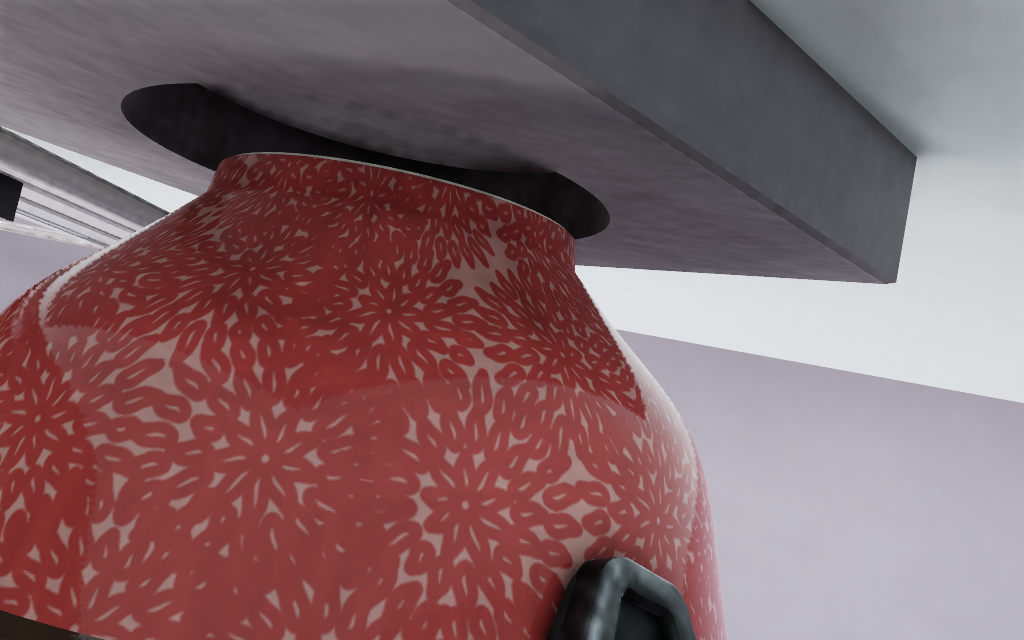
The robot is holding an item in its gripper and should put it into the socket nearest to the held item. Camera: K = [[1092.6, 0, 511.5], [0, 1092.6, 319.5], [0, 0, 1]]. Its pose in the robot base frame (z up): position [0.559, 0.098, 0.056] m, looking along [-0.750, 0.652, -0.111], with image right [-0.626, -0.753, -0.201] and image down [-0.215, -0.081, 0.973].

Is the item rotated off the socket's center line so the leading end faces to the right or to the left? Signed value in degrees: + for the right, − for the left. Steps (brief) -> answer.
Leading end at x=399, y=206
50 mm back along its center line: x=329, y=544
If it were straight, that would be at x=325, y=544
The difference has a component of 4.5 px to the right
At about 7.07 px/mm, that's 4.5 / 7.07 = 0.6 mm
Its rear end leans asin(0.6 / 50) = 1° that way, so its leading end points to the left
Answer: -1
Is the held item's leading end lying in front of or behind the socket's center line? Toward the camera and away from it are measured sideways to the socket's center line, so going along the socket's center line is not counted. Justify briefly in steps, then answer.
Leading end at x=399, y=206, socket at x=371, y=175
Gap along the axis ≈ 4.5 mm
Pushed straight in, it lands at x=406, y=177
Its miss has a component of 7.0 px toward the viewer
Scale that way ≈ 1.43 px/mm
Offset = 7.0 / 1.43 = 4.9 mm
Answer: In front
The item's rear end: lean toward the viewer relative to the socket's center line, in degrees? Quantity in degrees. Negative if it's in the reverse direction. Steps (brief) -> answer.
If it were straight, the item would be seen about 79° from end-on
It's seen about 80° from end-on
Its rear end leans 80 - 79 = 1° away from the viewer, so its leading end points toward the viewer
Answer: -1
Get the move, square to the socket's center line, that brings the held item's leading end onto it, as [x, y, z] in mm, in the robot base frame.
[0.7, 7.1, 0.0]
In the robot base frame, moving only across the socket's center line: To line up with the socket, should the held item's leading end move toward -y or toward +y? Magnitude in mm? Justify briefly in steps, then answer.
Move to the right ≈ -5.1 mm, along [-0.75, -0.66, 0.00]
Move away from the viewer ≈ 4.9 mm, along [-0.66, 0.75, 0.00]
y: -5.1 × -0.66 + 4.9 × 0.75 = 7.0 mm
Answer: 7.0 mm +y
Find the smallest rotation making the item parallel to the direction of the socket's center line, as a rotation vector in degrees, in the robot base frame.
[0, 1, 0]
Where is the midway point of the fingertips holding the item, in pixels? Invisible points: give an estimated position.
x=654, y=632
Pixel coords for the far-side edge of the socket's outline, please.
x=364, y=217
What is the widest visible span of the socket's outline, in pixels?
501
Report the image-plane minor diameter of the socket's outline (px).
107
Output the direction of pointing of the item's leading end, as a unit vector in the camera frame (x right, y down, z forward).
[0.19, -0.98, 0.10]
